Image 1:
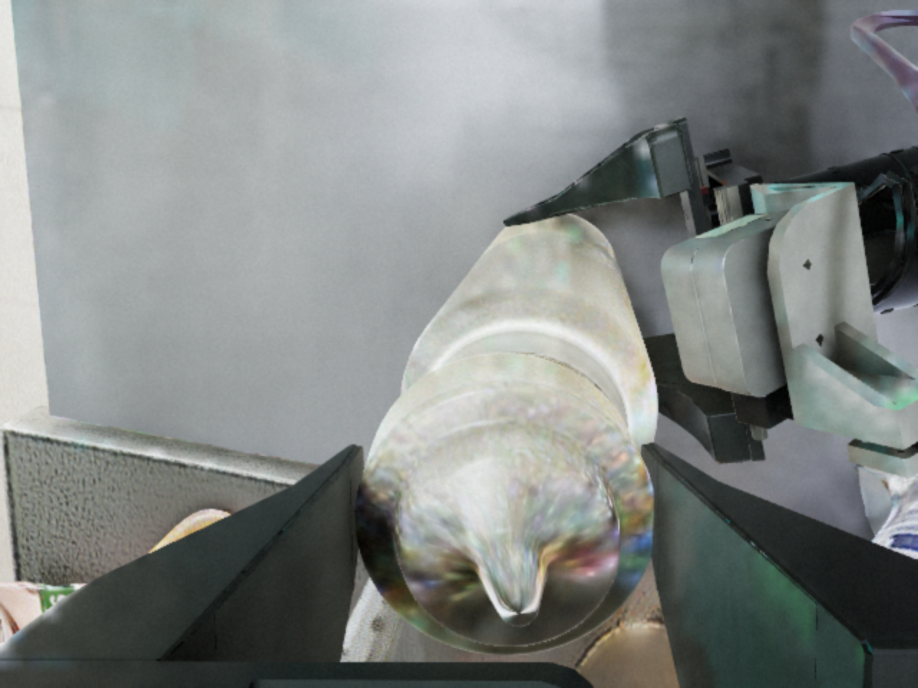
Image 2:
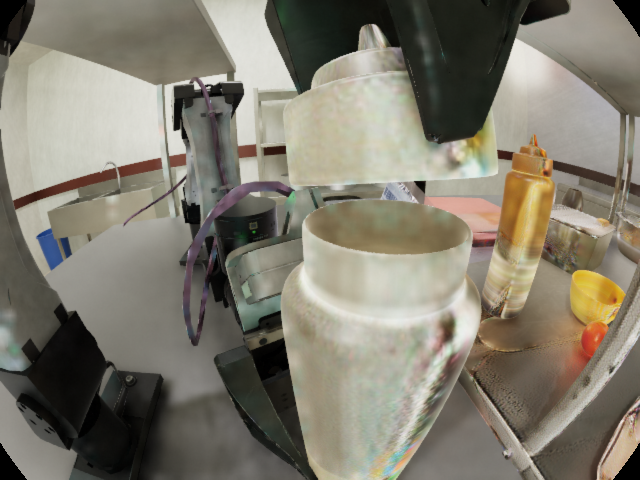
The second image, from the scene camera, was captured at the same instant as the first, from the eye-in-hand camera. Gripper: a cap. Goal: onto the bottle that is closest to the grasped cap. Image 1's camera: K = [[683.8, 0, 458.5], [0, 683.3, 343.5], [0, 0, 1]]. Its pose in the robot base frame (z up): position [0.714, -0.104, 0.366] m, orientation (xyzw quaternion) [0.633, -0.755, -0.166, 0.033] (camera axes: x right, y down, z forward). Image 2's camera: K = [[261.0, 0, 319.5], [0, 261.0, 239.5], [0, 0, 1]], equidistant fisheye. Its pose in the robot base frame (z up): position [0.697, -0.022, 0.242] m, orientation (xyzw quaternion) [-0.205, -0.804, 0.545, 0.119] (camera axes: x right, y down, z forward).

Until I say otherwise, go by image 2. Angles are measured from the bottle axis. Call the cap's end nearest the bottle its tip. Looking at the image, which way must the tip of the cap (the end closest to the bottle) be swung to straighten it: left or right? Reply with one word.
left
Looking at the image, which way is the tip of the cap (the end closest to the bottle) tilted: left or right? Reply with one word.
right
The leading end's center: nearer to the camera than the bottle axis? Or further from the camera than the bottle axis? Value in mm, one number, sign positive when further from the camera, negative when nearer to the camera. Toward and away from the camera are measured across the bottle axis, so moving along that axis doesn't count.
-2.0
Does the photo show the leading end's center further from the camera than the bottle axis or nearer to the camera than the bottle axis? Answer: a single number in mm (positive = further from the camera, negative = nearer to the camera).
-2.0
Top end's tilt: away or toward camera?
away
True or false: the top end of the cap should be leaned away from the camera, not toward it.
False
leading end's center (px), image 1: x=501, y=480
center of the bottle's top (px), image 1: x=517, y=453
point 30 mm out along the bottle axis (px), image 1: x=505, y=520
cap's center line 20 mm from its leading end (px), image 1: x=504, y=526
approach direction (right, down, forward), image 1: [0.16, -0.29, 0.94]
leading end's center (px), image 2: x=393, y=174
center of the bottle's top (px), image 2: x=388, y=219
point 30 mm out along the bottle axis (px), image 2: x=390, y=119
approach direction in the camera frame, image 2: [0.03, 0.93, 0.38]
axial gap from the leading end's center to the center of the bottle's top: 14.2 mm
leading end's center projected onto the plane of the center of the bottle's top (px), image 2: x=391, y=221
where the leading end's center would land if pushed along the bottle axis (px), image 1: x=507, y=452
